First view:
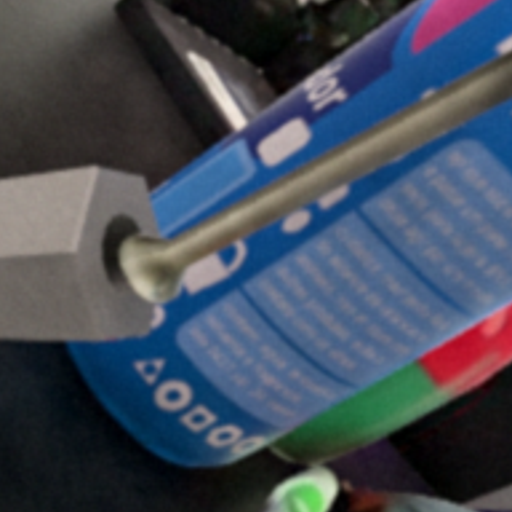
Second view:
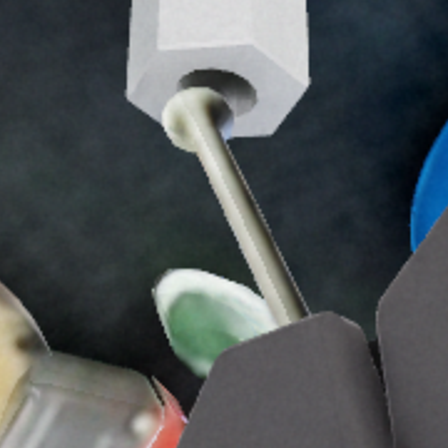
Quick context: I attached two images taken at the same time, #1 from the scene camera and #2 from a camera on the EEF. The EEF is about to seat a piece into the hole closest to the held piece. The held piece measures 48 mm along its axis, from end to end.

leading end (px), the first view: (143, 272)
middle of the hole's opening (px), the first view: (125, 254)
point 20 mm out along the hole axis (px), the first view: (350, 240)
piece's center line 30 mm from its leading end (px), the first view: (489, 89)
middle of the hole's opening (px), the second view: (216, 94)
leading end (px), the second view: (196, 115)
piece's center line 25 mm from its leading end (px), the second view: (269, 286)
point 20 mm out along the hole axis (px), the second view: (214, 269)
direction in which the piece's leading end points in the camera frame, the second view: [-0.23, -0.45, 0.86]
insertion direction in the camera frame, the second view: [0.05, -0.71, 0.70]
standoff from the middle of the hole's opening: 2.4 mm
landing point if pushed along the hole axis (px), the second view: (196, 96)
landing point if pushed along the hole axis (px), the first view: (121, 273)
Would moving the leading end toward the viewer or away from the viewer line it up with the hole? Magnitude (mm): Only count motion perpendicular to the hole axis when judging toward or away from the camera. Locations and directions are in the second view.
toward, 0.4 mm
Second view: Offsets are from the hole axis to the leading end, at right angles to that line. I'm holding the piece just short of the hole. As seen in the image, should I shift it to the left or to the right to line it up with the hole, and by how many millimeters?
To the right, 2.1 mm
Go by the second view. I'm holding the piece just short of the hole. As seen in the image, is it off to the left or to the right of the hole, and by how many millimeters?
To the left, 2.1 mm
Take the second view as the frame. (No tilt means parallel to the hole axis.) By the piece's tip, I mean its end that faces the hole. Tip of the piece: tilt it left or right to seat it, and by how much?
Right by 16°
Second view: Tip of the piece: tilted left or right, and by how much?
Left by 16°
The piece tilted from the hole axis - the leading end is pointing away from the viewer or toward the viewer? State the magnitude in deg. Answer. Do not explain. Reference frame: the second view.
away, 18°
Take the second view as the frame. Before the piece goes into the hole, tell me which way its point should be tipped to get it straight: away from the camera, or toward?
Toward
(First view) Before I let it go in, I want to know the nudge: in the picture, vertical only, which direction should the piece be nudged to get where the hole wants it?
Up
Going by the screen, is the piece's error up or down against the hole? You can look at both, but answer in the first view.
The error is down on the screen.
